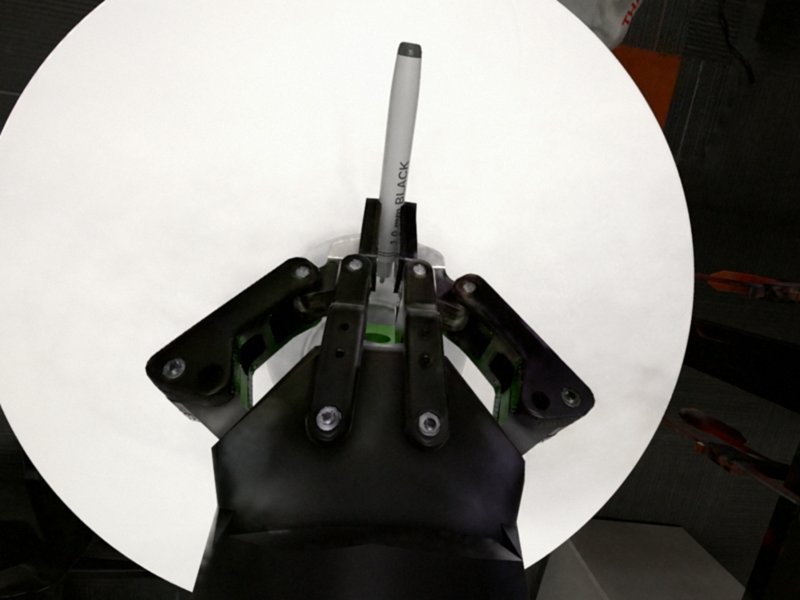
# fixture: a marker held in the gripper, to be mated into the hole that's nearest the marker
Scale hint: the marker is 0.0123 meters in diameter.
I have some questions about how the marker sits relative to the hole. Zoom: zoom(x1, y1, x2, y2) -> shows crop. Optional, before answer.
zoom(300, 170, 500, 370)
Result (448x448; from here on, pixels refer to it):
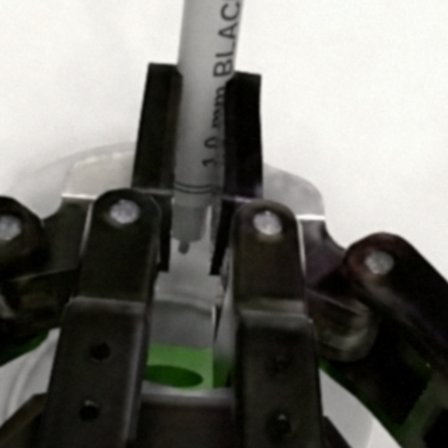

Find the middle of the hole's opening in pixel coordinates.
(168, 375)

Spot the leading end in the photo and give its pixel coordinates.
(183, 253)

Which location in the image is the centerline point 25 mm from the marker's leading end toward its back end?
(194, 159)

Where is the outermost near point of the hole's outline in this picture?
(166, 387)

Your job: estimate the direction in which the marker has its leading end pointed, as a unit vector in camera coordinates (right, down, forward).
[-0.13, 0.78, 0.62]

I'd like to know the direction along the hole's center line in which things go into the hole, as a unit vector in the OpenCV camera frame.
[-0.13, 0.97, 0.19]

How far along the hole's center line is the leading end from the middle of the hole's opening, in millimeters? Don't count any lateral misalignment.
30.0 mm

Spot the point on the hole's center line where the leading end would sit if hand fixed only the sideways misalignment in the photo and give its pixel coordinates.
(183, 253)

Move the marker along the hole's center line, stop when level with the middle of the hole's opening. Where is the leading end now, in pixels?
(168, 375)

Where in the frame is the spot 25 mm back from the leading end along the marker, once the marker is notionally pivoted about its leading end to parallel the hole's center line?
(196, 145)

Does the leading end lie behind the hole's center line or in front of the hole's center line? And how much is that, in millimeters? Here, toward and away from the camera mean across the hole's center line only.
0.1 mm behind

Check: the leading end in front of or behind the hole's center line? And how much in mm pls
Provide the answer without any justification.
0.1 mm behind

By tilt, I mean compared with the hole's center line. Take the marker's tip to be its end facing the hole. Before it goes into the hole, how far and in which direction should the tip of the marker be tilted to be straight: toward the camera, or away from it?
27° toward the camera

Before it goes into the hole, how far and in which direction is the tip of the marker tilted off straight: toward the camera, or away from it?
27° away from the camera

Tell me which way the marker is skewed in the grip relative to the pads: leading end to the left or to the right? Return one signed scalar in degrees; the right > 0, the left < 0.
0

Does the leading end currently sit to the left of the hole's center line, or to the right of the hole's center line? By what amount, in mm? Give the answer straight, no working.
0.0 mm
